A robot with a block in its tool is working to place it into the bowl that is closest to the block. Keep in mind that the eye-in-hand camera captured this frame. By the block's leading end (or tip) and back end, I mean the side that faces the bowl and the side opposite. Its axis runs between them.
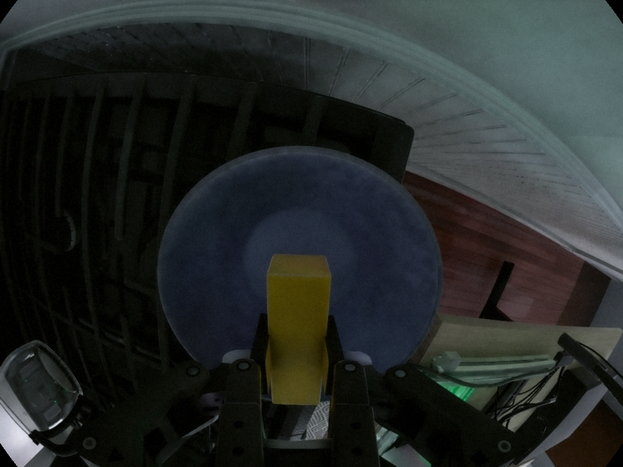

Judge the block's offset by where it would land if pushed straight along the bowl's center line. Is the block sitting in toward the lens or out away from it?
out
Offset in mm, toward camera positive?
-8.6 mm
